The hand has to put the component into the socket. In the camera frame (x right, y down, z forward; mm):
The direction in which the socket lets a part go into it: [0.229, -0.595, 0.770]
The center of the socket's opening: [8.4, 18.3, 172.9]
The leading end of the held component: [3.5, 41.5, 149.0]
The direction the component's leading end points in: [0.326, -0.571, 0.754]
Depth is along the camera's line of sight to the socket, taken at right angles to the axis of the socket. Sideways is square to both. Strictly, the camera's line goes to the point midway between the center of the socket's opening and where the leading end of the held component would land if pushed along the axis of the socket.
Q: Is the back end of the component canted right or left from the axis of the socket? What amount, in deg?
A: 6° left
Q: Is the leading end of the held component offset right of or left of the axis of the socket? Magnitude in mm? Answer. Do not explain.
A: 3.4 mm right
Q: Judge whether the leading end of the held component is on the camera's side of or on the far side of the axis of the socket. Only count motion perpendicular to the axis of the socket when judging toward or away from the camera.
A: far side
